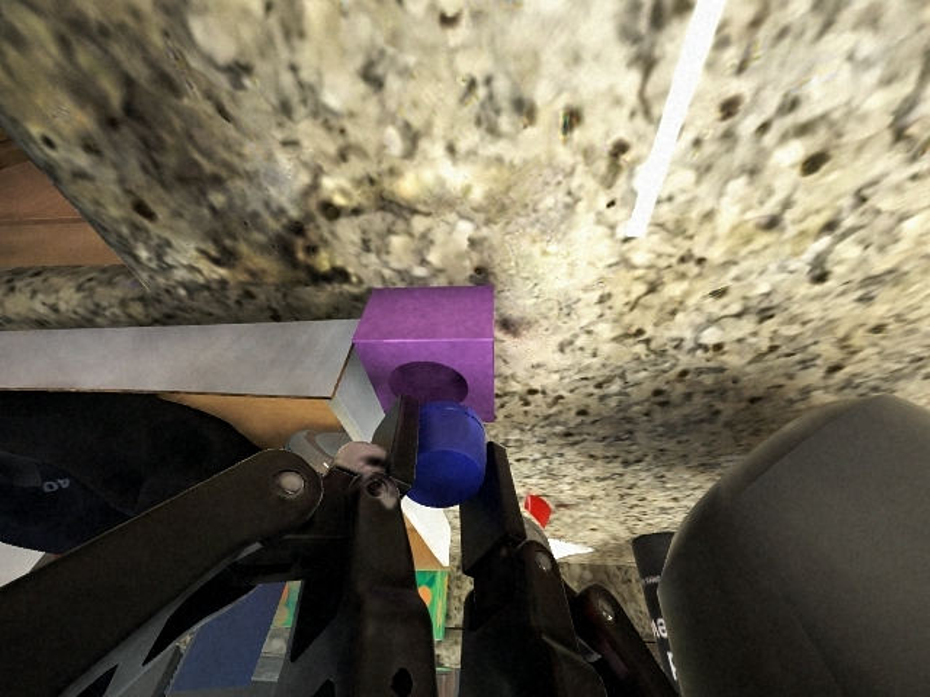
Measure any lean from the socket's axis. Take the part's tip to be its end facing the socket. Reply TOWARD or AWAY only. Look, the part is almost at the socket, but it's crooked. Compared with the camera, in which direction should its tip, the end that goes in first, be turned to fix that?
TOWARD
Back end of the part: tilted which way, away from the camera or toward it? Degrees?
Toward the camera, 21°
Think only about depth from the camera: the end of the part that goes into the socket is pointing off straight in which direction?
Away from the camera
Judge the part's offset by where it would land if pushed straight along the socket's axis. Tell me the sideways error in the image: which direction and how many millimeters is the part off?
Right, 7.8 mm
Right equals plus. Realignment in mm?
-7.8 mm
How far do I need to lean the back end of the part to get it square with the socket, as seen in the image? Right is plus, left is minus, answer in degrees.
-3°
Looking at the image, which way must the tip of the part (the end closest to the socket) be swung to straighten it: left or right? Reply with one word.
right
